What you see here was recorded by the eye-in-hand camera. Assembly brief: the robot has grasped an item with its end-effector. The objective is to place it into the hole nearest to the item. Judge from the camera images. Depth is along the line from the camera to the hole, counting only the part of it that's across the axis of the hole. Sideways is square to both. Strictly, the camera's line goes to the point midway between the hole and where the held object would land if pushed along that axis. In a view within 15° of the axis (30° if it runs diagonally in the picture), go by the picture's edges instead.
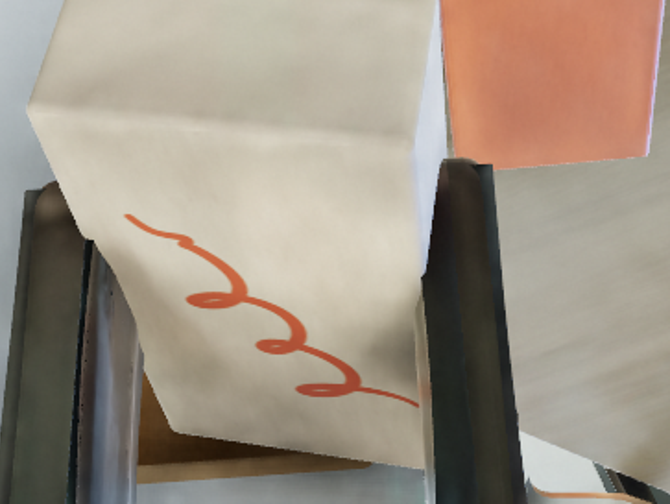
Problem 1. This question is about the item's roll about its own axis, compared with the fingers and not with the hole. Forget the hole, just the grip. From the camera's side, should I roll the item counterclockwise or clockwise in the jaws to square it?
counterclockwise
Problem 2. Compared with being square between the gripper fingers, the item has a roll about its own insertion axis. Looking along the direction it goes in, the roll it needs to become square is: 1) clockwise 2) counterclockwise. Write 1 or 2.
2
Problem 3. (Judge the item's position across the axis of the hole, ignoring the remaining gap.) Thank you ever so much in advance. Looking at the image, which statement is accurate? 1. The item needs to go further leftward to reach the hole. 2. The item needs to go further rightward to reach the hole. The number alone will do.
1
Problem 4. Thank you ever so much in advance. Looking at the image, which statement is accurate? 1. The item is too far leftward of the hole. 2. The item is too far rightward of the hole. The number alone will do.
2
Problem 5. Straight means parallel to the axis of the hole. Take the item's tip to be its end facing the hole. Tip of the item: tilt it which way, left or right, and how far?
2° to the right
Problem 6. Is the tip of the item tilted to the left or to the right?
The tip is tilted to the left.
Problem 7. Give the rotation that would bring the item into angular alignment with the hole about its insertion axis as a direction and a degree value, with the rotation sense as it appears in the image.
anticlockwise 12 deg
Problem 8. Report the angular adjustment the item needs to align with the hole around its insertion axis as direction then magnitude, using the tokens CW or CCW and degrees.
CCW 12
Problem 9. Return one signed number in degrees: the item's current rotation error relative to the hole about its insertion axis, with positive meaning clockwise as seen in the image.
12
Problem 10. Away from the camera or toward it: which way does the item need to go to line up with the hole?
away
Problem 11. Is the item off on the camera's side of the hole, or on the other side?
the camera's side
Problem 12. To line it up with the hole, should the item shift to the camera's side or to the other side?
the other side
